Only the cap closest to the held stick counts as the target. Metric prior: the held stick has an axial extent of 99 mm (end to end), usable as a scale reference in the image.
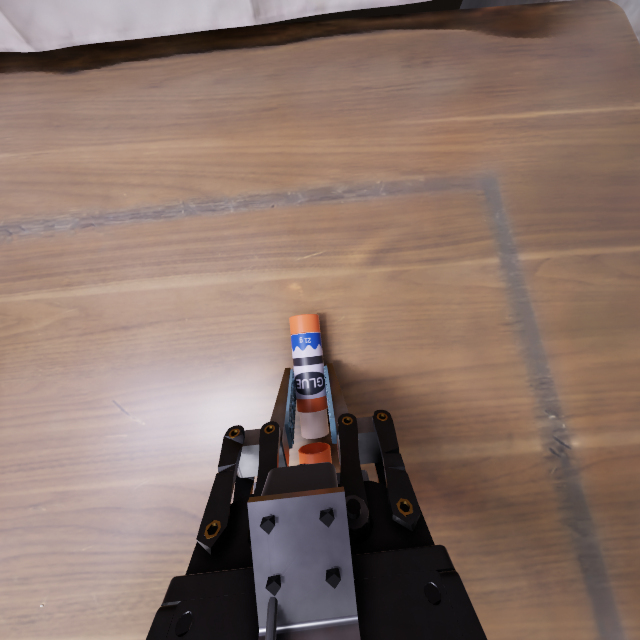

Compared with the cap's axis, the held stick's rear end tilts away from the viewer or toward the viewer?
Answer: toward
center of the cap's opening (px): (314, 448)
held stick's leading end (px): (315, 433)
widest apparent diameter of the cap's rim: 29 px
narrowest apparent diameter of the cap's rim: 10 px
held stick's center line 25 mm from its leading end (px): (312, 402)
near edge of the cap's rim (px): (314, 453)
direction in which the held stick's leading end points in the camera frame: [0.10, 0.99, -0.13]
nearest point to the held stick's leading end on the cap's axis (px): (312, 434)
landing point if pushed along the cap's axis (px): (316, 446)
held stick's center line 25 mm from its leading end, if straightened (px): (312, 402)
